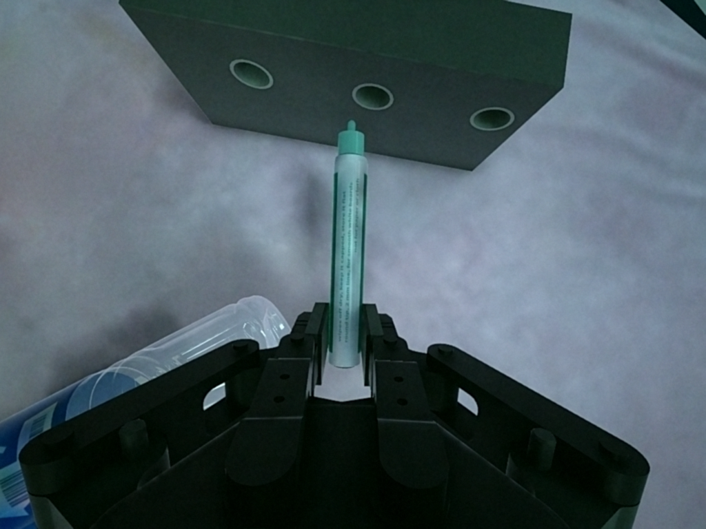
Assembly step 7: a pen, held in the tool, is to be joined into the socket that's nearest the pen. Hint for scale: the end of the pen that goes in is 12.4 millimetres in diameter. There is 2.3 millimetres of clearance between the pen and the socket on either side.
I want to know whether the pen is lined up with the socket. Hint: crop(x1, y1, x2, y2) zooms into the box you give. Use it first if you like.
crop(260, 50, 430, 220)
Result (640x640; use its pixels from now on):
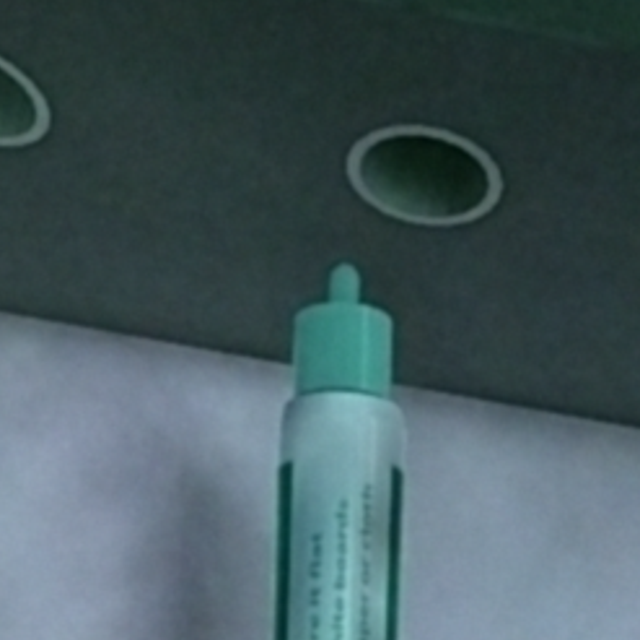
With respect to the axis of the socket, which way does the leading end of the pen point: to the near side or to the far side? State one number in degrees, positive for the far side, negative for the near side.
-5
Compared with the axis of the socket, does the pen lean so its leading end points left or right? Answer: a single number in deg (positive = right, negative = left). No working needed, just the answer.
-8
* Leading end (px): (345, 265)
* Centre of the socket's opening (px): (423, 178)
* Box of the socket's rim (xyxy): [359, 134, 489, 217]
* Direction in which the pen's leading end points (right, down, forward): [0.03, -1.00, -0.01]
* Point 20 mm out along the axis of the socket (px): (398, 325)
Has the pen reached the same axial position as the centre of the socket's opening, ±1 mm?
No
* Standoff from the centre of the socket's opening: 13.3 mm
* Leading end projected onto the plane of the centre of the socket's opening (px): (362, 168)
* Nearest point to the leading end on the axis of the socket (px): (407, 275)
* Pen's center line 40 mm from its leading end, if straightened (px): (291, 566)
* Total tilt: 10°
